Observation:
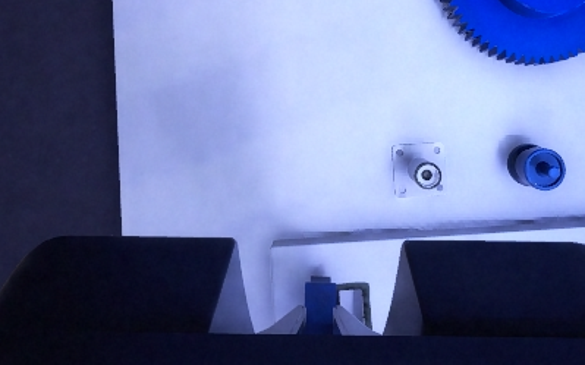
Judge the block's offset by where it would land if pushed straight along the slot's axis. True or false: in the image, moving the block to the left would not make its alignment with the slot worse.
False

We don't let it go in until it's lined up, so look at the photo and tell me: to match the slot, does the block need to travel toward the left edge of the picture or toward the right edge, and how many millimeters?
Toward the right edge, 10.3 mm

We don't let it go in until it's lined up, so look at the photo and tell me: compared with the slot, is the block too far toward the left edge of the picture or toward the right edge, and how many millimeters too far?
Toward the left edge, 10.3 mm

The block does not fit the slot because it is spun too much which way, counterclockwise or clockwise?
clockwise

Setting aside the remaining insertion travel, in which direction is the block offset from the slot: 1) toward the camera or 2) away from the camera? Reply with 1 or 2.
1

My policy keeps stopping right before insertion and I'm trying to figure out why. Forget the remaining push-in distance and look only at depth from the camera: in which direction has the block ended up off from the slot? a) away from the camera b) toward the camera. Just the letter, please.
b
